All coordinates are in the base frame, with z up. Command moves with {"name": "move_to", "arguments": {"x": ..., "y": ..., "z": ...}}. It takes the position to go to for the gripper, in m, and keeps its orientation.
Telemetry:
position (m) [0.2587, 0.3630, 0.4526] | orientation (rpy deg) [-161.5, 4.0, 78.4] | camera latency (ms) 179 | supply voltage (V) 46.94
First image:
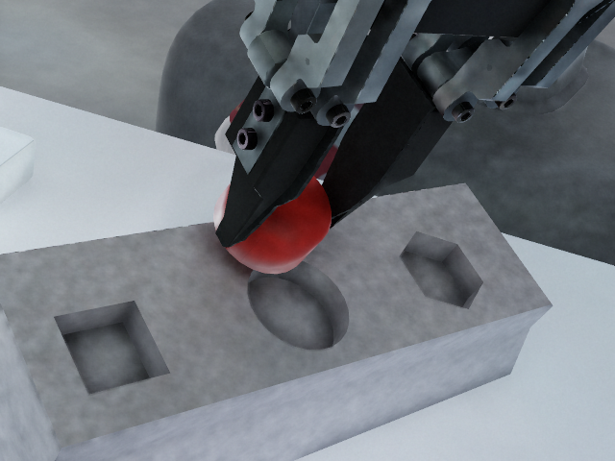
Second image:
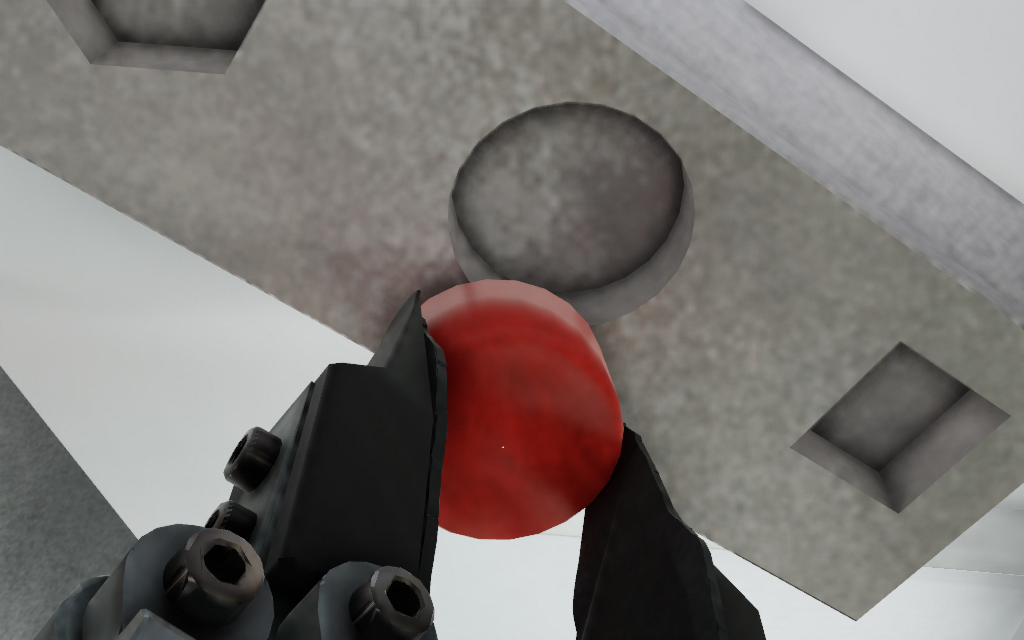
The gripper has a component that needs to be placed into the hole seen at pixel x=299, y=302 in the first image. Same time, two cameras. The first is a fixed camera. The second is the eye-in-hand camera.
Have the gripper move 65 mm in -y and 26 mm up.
{"name": "move_to", "arguments": {"x": 0.2587, "y": 0.2980, "z": 0.4786}}
